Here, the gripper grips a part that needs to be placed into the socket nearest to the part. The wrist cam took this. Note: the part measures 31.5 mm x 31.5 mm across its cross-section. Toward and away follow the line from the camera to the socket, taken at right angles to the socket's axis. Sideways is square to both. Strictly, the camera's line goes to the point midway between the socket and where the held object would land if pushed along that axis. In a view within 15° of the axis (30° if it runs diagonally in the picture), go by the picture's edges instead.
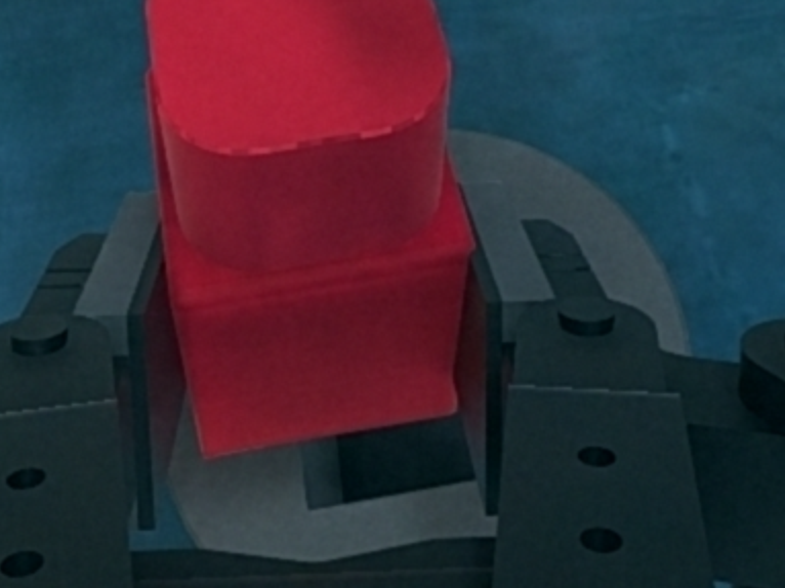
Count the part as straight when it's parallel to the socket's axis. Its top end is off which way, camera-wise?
Away from the camera.
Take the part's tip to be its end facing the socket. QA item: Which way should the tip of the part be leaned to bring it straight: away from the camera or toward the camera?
The tip should be leaned 2° away from the camera.
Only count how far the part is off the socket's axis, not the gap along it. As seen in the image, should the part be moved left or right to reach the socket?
Right
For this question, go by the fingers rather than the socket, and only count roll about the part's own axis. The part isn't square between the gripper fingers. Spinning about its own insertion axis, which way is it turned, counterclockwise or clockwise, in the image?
counterclockwise
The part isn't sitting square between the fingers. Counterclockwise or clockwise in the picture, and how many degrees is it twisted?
Counterclockwise, 9°
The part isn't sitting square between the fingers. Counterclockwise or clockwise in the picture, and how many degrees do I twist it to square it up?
Clockwise, 9°
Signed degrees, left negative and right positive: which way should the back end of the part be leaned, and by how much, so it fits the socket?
-12°
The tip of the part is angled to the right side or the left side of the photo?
It is angled to the left side.
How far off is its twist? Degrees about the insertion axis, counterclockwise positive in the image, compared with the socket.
+4
